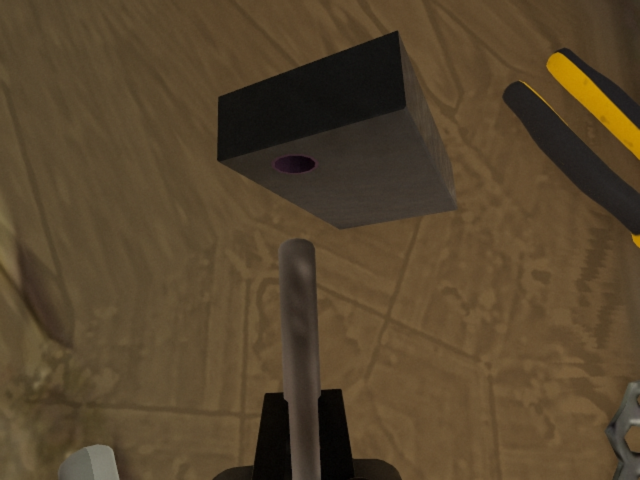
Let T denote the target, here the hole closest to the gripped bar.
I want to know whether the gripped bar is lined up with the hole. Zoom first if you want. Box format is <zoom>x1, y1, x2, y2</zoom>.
<zoom>160, 140, 430, 410</zoom>
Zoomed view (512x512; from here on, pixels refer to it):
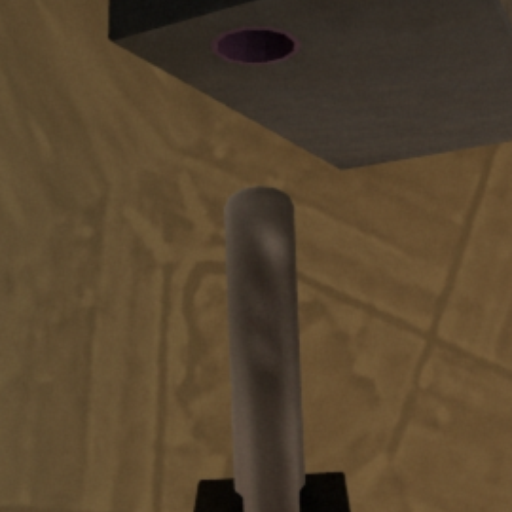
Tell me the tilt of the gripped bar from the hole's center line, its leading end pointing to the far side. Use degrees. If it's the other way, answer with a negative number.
-12
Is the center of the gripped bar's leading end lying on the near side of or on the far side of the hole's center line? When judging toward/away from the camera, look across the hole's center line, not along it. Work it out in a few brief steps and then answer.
Leading end at (257, 185), hole at (255, 46)
Gap along the axis ≈ 27.0 mm
Pushed straight in, it lands at (252, 41)
Its miss has a component of 5.8 px to the near side
Scale that way ≈ 2.36 px/mm
Offset = 5.8 / 2.36 = 2.5 mm
Answer: Near side
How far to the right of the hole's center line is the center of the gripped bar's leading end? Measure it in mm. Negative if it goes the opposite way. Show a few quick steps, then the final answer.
Leading end at (257, 185), hole at (255, 46)
Gap along the axis ≈ 27.0 mm
Pushed straight in, it lands at (252, 41)
Its miss has a component of 2.9 px left
Scale that way ≈ 5.5 px/mm
Offset = 2.9 / 5.5 = 0.5 mm
Answer: -0.5
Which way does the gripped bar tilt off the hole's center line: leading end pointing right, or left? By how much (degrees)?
Left, 1 deg
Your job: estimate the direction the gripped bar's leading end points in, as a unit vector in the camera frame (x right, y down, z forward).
[-0.05, -1.00, 0.03]
